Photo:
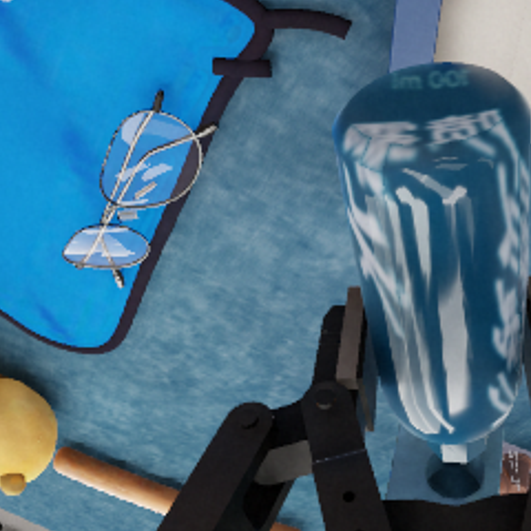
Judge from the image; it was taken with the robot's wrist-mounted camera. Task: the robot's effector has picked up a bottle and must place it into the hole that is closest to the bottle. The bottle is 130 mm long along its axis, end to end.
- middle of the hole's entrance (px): (455, 471)
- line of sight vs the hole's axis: 29°
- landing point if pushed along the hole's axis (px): (454, 463)
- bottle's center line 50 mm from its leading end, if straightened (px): (470, 346)
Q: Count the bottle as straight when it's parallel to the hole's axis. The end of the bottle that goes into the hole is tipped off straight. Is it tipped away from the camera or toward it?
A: away
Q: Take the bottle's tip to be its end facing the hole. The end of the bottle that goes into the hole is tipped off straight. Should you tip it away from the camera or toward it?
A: toward
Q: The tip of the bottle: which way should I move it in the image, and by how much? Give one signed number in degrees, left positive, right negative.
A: 6°
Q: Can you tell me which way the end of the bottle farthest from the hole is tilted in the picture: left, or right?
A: Left
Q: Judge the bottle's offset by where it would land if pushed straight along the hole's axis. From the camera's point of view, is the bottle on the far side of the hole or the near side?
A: The far side
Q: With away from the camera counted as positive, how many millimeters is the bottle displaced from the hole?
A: 3 mm
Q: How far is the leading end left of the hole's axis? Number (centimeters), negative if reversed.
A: 0.1
